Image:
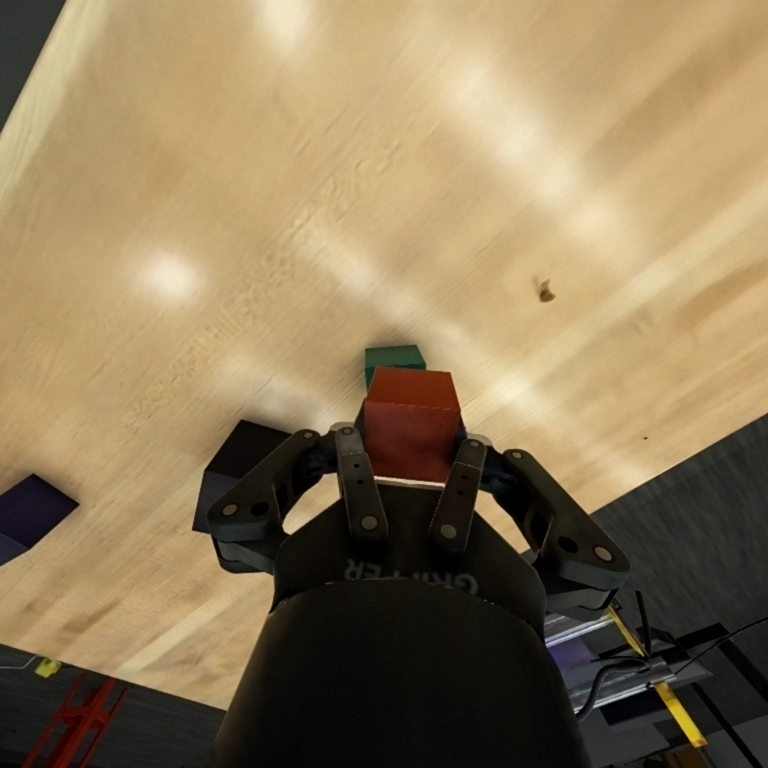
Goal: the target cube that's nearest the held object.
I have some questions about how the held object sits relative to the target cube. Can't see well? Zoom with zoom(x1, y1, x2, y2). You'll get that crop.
zoom(330, 300, 490, 460)
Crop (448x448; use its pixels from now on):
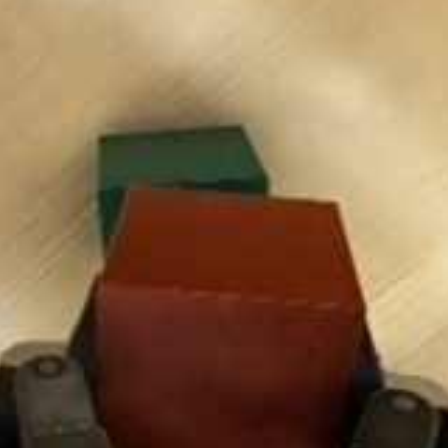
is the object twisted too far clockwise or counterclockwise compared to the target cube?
clockwise
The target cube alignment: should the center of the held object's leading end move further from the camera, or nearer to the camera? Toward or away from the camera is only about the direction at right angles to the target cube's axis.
Nearer
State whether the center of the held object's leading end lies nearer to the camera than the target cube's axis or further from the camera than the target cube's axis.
Further
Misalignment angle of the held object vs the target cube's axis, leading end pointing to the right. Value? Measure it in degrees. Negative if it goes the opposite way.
8.8
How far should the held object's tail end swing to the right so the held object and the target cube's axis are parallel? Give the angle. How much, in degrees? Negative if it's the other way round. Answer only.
8.8
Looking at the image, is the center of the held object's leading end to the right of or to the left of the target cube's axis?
Right
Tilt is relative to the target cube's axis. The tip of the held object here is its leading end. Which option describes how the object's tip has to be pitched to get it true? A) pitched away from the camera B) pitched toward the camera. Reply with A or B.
B
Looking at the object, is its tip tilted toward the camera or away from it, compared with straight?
away
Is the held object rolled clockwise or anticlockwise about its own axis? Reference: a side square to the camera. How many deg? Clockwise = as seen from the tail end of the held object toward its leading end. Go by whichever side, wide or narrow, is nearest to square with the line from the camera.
3.0° clockwise
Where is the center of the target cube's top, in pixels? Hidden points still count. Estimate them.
(186, 261)
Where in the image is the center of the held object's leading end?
(224, 284)
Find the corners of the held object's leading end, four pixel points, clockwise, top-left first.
(129, 184), (338, 200), (311, 376), (123, 358)
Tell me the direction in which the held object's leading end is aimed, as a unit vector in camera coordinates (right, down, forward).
[0.10, -0.42, 0.90]
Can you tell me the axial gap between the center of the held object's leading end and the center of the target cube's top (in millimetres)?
13.1
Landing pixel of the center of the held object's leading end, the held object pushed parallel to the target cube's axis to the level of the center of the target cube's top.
(217, 261)
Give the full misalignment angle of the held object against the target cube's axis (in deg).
9.1
